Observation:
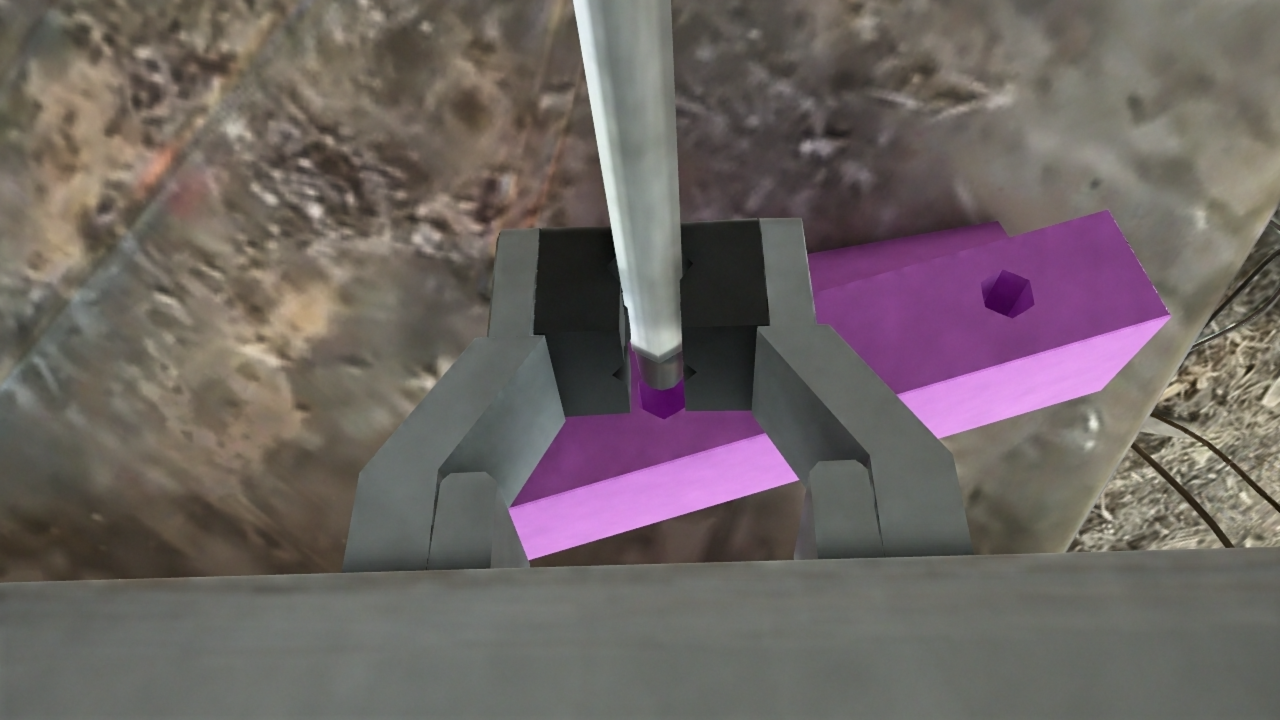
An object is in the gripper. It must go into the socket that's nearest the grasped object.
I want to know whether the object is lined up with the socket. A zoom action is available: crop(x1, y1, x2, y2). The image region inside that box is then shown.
crop(520, 240, 840, 560)
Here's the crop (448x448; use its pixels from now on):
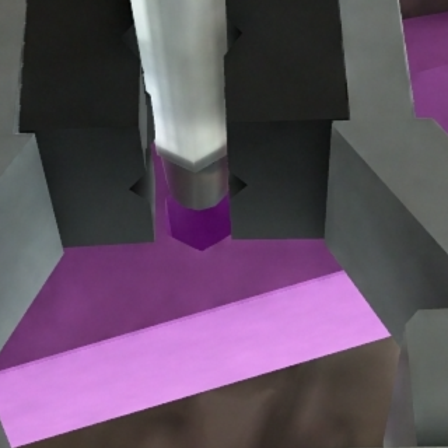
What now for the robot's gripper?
Shift the object 7.6 mm further from the camera. Then push it straight in.
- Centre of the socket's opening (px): x=200, y=214
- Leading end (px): x=198, y=184
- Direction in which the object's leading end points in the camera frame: [0.06, 0.39, 0.92]
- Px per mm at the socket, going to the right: 7.9
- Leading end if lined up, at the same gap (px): x=190, y=120
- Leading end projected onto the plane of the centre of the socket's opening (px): x=207, y=270
